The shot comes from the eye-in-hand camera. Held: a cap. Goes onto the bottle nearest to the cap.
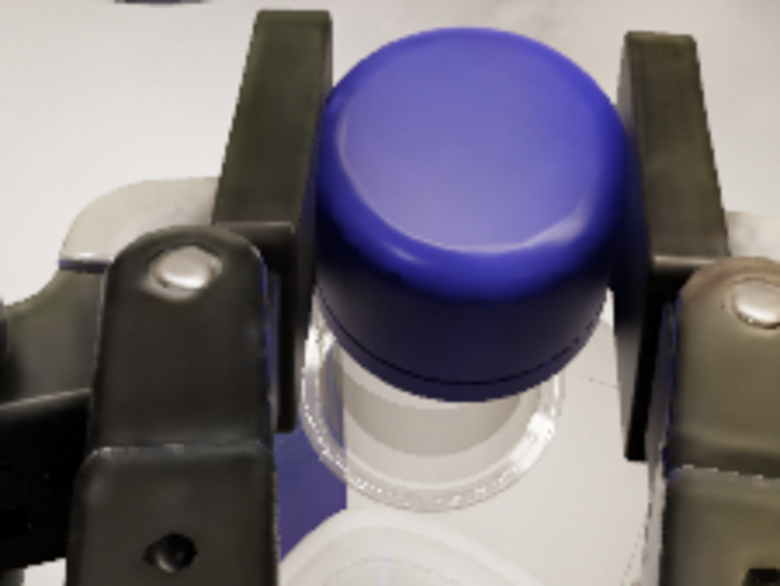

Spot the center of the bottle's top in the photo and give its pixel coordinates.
[435, 292]
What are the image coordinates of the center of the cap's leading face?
[460, 266]
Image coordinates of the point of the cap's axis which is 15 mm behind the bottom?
[468, 182]
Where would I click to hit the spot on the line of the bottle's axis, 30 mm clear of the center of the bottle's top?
[441, 139]
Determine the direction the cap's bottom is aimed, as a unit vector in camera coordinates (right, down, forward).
[-0.05, 0.68, 0.73]
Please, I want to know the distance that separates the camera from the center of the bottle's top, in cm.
17.6 cm
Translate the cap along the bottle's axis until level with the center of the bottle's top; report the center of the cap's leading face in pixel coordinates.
[458, 296]
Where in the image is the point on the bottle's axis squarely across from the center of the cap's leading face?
[436, 262]
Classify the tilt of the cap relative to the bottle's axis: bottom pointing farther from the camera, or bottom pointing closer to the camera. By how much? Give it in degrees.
3° closer
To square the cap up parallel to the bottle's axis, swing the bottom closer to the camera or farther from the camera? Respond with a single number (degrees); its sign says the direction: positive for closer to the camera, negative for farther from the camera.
-3
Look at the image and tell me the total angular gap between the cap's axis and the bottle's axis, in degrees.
3
